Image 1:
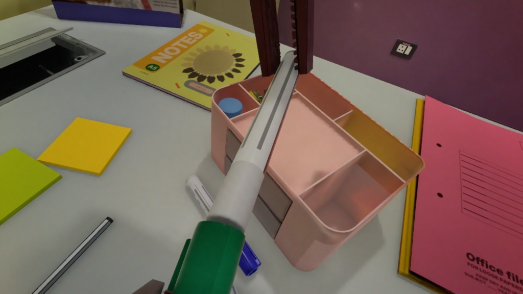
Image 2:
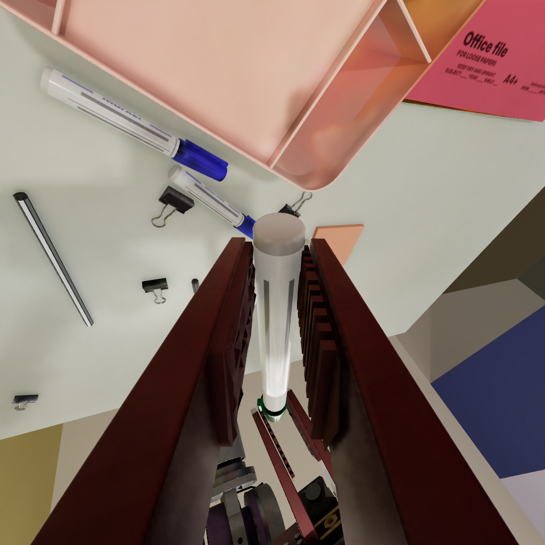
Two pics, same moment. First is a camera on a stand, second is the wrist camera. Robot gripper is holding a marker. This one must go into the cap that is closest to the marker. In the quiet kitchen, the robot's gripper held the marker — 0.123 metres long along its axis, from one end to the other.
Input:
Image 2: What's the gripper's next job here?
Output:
Tilt the marker's rear end 9° toward the bottom of the picture, pivoting on its leading end. Move the marker 0.0005 m toward the bottom of the picture. Then push it straight in.
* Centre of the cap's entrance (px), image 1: [221, 231]
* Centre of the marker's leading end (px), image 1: [224, 227]
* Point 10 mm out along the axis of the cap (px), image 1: [230, 203]
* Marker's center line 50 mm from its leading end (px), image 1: [264, 130]
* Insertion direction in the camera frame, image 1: [-0.21, 0.78, -0.59]
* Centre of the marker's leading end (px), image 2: [274, 399]
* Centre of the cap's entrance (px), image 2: [273, 401]
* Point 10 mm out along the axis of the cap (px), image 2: [273, 398]
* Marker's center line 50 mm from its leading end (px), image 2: [275, 360]
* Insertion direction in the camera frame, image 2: [0.02, 0.58, 0.82]
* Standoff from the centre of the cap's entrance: 0.0015 m
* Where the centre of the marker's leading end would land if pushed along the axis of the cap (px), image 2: [274, 400]
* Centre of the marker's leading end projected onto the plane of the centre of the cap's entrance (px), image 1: [223, 232]

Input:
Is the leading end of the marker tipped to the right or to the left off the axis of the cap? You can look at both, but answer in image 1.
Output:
Left

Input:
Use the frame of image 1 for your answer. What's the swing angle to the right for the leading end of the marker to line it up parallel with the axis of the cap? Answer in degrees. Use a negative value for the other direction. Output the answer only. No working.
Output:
5

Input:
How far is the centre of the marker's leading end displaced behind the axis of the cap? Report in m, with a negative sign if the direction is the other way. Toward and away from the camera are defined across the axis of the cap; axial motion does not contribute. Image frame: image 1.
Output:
0.0003
